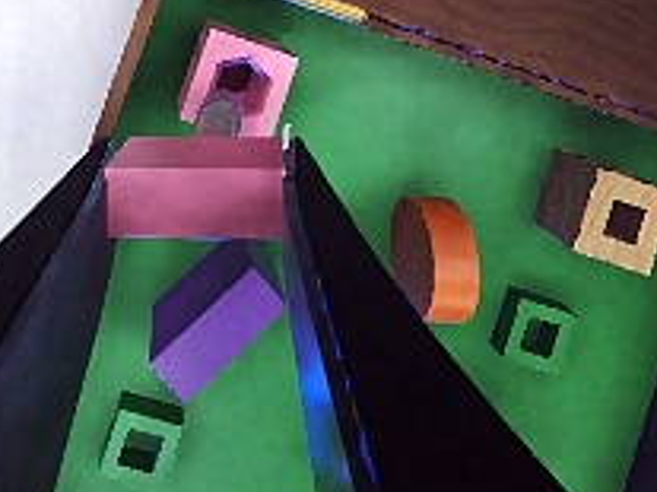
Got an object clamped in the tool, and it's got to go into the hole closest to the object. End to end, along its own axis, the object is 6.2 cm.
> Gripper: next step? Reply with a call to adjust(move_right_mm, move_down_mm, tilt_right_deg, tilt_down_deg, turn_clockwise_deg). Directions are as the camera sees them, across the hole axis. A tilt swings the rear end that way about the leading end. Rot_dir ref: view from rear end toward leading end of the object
adjust(5.1, -5.3, 9, 1, 0)

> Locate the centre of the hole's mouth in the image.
(239, 88)

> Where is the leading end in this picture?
(221, 110)

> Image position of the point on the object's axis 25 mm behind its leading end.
(213, 137)

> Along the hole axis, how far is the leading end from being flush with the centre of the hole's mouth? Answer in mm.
Unclear from nearly end-on: roughly 0 to 7 mm. A side view would settle it.

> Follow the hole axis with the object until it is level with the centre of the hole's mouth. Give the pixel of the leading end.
(221, 108)

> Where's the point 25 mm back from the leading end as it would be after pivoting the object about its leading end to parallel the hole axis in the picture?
(230, 138)

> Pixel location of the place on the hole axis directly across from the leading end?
(240, 90)
